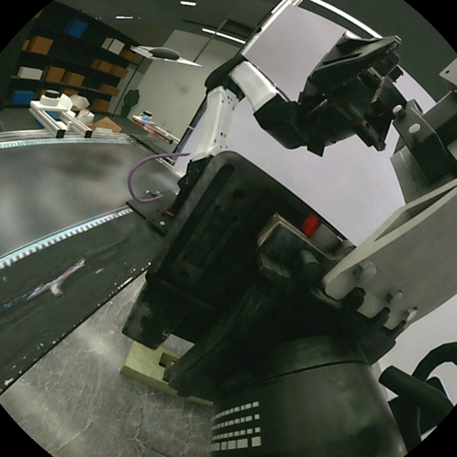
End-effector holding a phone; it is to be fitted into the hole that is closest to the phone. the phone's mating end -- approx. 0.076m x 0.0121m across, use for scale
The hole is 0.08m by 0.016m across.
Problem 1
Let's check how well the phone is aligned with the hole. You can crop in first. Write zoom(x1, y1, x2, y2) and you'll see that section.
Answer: zoom(110, 270, 250, 410)
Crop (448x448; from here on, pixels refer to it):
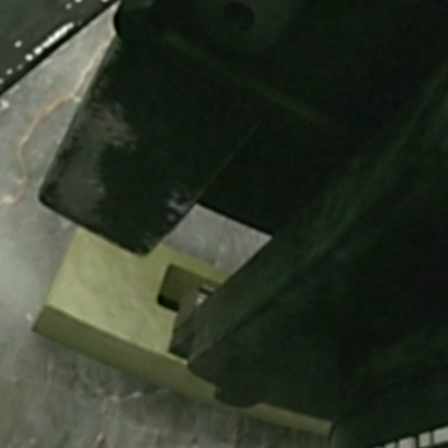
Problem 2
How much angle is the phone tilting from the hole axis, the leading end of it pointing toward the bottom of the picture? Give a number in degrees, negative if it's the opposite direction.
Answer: 5
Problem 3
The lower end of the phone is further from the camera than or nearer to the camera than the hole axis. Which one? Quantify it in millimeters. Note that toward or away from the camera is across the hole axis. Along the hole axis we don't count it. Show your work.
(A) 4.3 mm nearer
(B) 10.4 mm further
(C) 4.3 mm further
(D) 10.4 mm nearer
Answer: Leading end at (272, 224), hole at (278, 327)
Gap along the axis ≈ 21.0 mm
Pushed straight in, it lands at (246, 248)
Its miss has a component of 26.3 px further from the camera
Scale that way ≈ 2.52 px/mm
Offset = 26.3 / 2.52 = 10.4 mm
Answer: B
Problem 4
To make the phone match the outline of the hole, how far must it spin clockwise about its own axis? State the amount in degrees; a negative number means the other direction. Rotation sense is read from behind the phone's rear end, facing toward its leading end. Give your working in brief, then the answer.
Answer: Across its leading end, its midline runs from (186, 186) to (353, 255)
Matched to the hole, that would run from (186, 186) to (353, 256)
So it's rolled about 0°
Answer: 0
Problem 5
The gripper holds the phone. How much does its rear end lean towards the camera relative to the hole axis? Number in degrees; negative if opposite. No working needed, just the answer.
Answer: -8
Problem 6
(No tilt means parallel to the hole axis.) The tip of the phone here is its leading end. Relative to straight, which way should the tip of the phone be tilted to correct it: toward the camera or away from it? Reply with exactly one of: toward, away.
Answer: away
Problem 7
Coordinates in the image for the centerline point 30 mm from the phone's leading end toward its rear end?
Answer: (319, 171)
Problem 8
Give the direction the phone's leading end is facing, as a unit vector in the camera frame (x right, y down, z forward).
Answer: [-0.54, 0.81, 0.24]
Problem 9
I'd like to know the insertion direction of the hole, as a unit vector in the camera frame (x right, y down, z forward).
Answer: [-0.53, 0.75, 0.39]
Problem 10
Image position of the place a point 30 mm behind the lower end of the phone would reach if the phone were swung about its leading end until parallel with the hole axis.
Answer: (317, 183)
